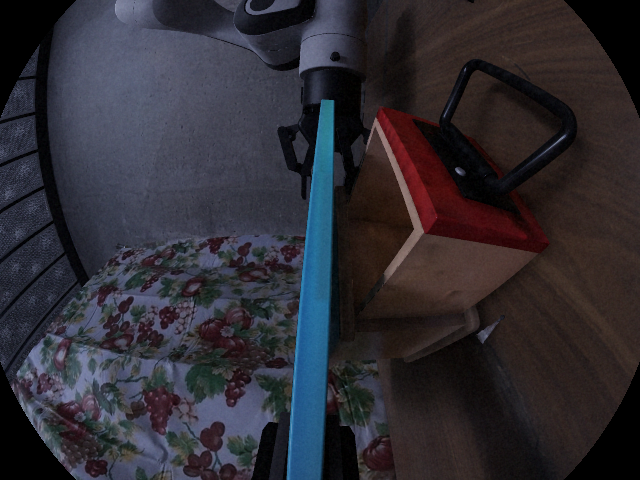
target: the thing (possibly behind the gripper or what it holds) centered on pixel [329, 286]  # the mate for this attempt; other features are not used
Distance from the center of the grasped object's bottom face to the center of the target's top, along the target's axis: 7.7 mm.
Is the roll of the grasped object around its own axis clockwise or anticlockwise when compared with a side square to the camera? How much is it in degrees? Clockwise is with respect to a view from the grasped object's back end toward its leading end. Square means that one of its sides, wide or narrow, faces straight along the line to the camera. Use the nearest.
anticlockwise, 23°
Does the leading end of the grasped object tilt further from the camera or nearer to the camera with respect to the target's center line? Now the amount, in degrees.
nearer, 1°
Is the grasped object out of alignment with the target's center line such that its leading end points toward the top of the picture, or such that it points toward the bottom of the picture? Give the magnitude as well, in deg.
down, 1°
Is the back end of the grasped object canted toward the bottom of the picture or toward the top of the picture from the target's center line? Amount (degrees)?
up, 1°
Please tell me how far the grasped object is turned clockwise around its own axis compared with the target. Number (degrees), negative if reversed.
4
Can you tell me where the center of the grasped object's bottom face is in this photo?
(323, 284)
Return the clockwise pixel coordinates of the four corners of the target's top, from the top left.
(334, 182), (339, 339), (323, 367), (324, 263)
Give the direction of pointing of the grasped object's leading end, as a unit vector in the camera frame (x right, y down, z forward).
[1.00, 0.06, 0.00]
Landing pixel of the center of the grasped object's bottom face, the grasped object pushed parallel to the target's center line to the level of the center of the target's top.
(331, 284)
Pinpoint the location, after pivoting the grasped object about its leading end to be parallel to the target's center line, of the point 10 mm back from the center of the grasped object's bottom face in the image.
(312, 283)
